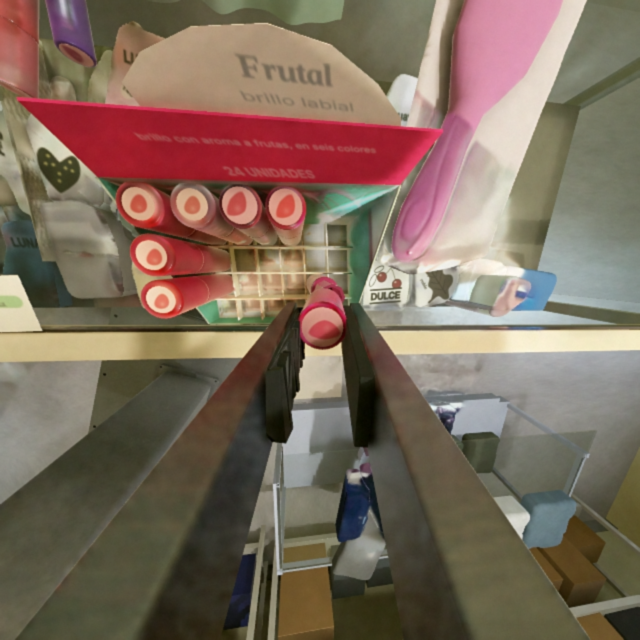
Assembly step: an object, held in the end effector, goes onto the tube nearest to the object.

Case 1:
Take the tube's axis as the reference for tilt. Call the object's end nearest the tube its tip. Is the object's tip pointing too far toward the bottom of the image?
No
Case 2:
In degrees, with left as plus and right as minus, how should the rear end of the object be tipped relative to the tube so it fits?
-8°
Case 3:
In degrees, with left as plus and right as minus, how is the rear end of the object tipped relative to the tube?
+8°
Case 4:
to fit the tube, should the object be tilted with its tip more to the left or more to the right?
left
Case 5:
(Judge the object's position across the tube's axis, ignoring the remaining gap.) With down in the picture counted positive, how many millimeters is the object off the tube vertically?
3.6 mm
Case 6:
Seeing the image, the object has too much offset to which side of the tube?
The left
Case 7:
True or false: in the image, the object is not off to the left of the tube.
False
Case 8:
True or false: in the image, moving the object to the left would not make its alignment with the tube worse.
False
